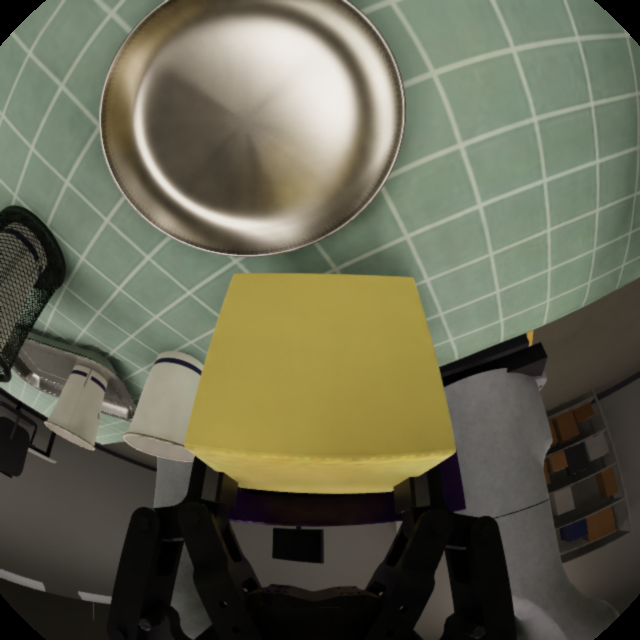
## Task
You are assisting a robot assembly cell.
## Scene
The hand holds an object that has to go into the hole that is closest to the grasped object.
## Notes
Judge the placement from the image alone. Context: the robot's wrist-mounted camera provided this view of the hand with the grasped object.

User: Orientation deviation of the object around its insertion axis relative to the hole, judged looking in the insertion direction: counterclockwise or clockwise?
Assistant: clockwise
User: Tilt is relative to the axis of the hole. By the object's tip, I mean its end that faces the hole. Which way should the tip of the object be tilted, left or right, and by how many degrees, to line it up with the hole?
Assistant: Right, 4 degrees
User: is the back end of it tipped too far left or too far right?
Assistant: right
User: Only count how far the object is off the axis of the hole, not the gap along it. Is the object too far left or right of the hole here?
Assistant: right
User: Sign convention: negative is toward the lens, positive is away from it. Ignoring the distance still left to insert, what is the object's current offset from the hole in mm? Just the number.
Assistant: -1
